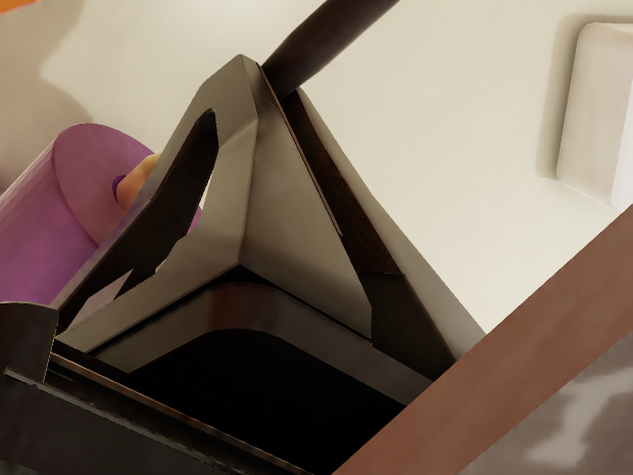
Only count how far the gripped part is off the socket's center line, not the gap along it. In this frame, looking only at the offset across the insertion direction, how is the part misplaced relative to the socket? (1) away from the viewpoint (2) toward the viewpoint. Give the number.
2

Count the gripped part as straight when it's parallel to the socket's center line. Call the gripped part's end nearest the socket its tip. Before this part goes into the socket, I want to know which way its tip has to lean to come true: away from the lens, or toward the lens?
Toward the lens

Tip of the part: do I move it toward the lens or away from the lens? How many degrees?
Toward the lens, 6°
